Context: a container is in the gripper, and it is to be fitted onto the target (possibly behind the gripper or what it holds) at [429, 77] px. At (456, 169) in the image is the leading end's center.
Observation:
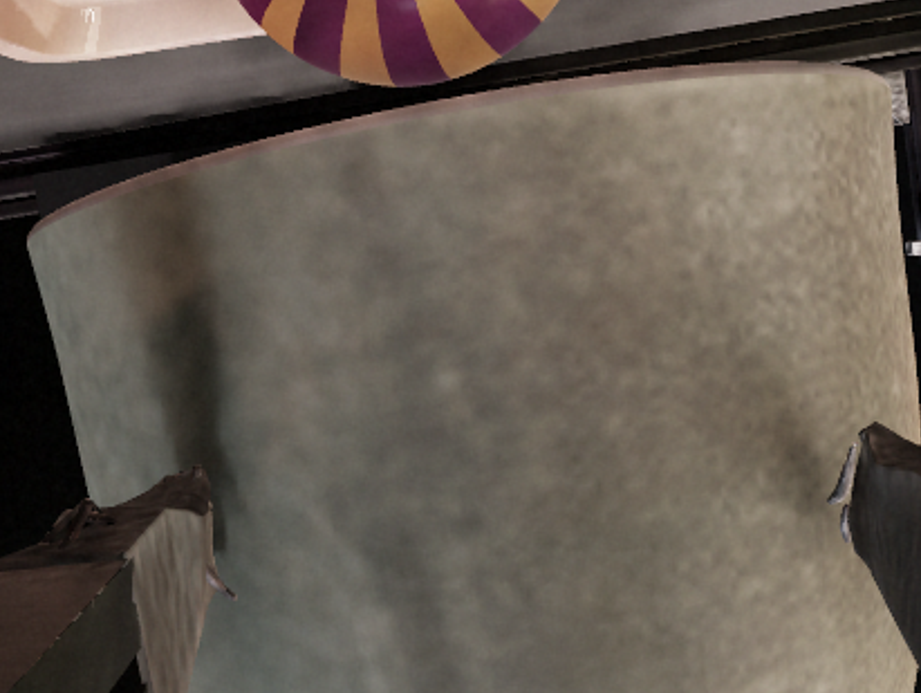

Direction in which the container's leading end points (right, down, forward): [-0.16, -0.99, 0.01]
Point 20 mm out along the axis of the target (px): (450, 211)
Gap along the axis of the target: 13.9 mm
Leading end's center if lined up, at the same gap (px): (444, 171)
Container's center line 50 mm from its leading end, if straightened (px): (507, 495)
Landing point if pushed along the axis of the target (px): (441, 75)

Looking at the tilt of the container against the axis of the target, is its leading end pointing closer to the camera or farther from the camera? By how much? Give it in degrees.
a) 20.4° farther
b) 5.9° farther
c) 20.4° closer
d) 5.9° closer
b

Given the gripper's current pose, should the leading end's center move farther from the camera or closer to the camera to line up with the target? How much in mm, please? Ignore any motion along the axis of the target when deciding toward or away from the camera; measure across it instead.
Unclear from this view: somewhere between 12.0 mm closer and 2.0 mm farther. I'd look again from closer, or from another side.

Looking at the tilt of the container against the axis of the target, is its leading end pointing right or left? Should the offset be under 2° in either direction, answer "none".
none
